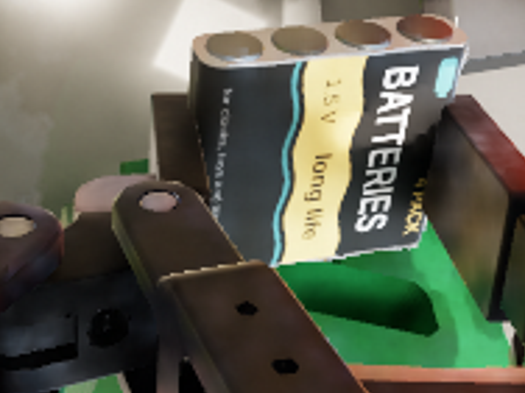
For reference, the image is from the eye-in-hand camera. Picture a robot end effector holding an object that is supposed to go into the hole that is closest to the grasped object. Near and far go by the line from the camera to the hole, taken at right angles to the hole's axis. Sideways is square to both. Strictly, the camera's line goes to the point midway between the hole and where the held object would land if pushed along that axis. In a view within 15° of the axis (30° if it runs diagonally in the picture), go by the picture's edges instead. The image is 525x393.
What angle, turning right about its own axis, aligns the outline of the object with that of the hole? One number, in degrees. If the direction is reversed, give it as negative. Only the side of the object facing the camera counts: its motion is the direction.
-13

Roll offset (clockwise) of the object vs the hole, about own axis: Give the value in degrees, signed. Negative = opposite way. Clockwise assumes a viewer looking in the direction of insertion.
-13

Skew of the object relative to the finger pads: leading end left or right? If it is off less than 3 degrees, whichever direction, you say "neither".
neither

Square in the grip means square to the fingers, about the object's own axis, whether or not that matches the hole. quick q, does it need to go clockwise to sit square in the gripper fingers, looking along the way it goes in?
yes

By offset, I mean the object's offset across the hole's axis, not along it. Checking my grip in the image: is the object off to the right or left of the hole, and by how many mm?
Left, 6.4 mm

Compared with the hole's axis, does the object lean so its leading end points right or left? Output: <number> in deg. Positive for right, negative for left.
16

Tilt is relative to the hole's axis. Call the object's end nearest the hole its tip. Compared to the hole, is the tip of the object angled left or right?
Right.
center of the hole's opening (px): [318, 285]
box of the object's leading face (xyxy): [172, 210, 428, 282]
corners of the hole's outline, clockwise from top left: [196, 232], [426, 284], [443, 339], [199, 287]
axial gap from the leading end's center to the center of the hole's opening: 7.3 mm
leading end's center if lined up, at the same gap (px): [334, 259]
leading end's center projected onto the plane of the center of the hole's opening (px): [285, 270]
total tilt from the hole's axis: 16 degrees
